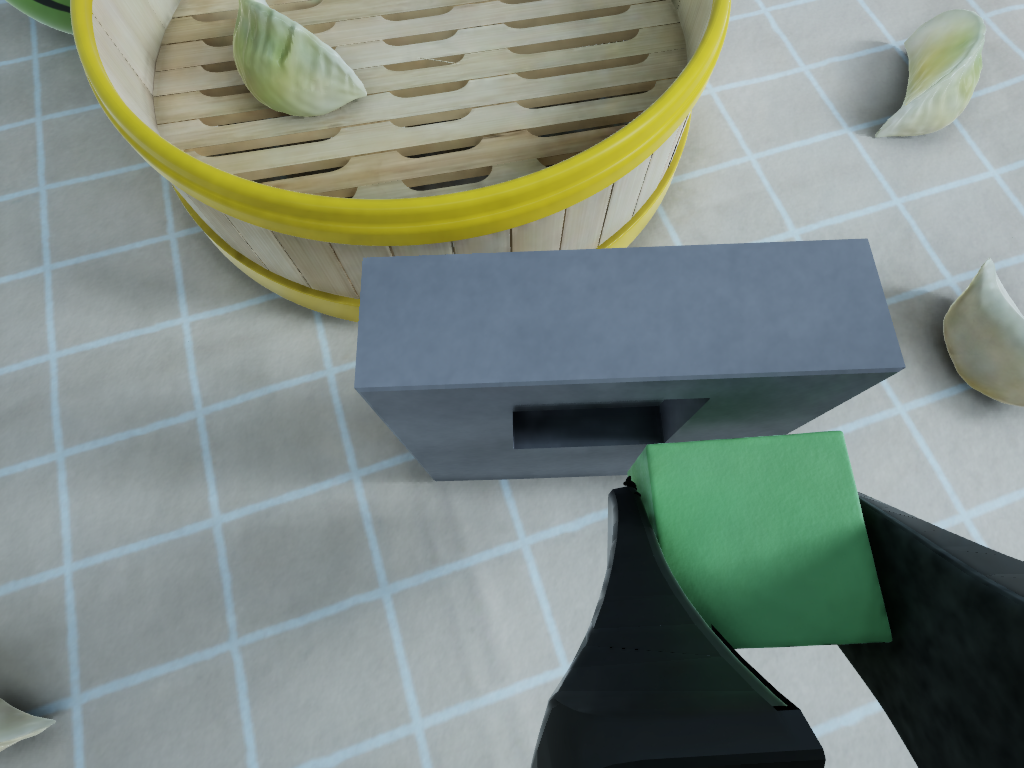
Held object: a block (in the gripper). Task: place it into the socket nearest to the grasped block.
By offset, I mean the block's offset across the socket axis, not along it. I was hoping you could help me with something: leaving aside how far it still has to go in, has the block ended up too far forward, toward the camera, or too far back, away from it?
forward

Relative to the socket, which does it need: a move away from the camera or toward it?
away

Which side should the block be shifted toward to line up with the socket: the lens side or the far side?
the far side

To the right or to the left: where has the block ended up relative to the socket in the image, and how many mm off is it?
To the right, 24.7 mm

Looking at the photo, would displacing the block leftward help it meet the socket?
Yes

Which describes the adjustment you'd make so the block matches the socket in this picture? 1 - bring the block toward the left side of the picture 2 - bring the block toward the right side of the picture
1

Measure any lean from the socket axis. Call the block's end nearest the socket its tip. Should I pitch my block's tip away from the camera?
Yes.

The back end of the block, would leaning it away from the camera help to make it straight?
No
